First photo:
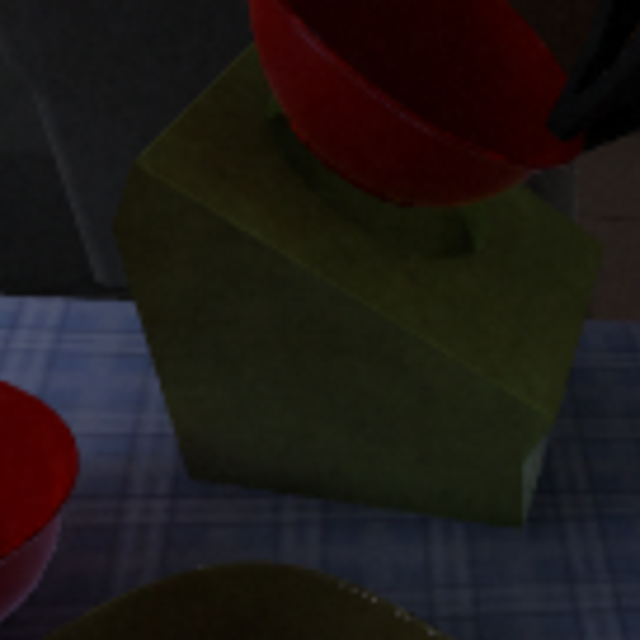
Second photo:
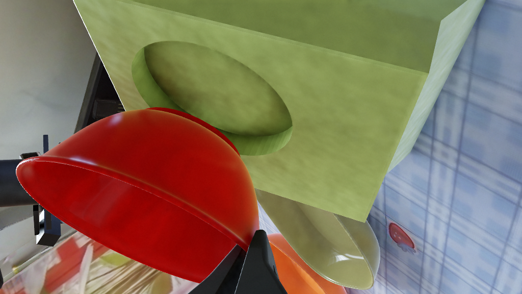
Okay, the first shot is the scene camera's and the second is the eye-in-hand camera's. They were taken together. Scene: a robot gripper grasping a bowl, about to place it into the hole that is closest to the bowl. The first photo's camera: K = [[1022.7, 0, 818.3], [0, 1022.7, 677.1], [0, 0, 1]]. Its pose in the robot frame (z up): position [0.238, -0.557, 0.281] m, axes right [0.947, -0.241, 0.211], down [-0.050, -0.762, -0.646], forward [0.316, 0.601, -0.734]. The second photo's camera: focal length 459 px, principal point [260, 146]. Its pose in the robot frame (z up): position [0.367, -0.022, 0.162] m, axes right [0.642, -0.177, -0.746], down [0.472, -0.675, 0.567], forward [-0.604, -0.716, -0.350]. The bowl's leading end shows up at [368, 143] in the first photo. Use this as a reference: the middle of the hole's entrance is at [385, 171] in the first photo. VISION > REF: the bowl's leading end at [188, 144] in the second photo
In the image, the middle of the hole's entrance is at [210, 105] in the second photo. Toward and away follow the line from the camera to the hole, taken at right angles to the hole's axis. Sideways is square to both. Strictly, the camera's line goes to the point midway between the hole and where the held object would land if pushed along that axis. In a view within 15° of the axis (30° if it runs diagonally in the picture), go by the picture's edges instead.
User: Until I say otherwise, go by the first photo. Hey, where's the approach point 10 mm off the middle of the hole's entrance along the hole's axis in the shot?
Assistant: [396, 149]
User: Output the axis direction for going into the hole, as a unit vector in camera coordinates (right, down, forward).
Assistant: [-0.65, 0.49, 0.59]
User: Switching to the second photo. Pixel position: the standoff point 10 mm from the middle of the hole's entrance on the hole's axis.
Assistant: [201, 122]
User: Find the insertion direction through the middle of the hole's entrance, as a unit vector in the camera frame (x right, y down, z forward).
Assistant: [0.34, -0.81, 0.48]
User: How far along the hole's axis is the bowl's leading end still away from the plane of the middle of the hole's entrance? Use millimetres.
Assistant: 14.5 mm
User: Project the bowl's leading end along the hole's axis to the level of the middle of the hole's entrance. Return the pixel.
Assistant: [200, 120]
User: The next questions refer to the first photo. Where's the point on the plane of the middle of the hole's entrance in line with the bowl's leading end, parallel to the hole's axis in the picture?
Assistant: [352, 176]
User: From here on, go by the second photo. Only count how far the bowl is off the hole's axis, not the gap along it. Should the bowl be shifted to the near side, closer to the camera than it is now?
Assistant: Yes
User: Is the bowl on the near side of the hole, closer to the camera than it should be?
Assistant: No
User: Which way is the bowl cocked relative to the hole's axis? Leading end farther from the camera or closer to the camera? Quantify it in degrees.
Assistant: 0.6° farther
